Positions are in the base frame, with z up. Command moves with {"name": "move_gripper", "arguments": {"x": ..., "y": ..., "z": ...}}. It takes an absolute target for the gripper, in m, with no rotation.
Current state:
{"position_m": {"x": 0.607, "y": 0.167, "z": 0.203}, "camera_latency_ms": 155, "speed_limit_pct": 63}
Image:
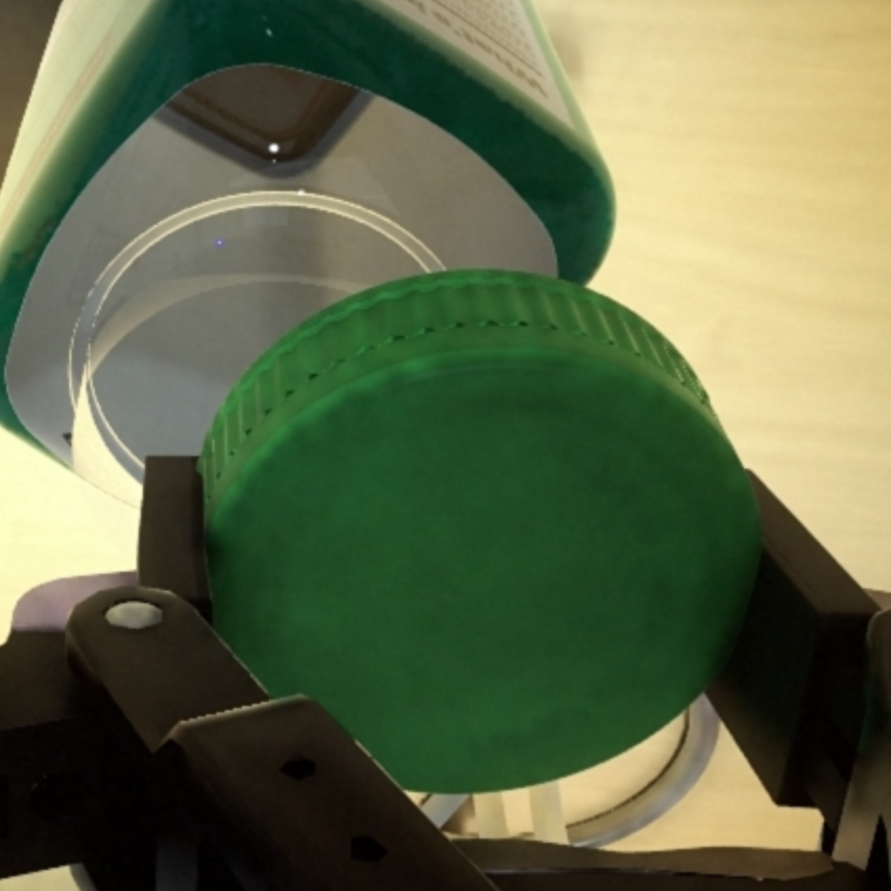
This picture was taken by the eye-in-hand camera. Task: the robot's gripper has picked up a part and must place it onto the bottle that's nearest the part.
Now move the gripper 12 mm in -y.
{"name": "move_gripper", "arguments": {"x": 0.607, "y": 0.155, "z": 0.203}}
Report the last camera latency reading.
155 ms
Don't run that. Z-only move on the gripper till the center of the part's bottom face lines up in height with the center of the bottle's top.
{"name": "move_gripper", "arguments": {"x": 0.607, "y": 0.167, "z": 0.169}}
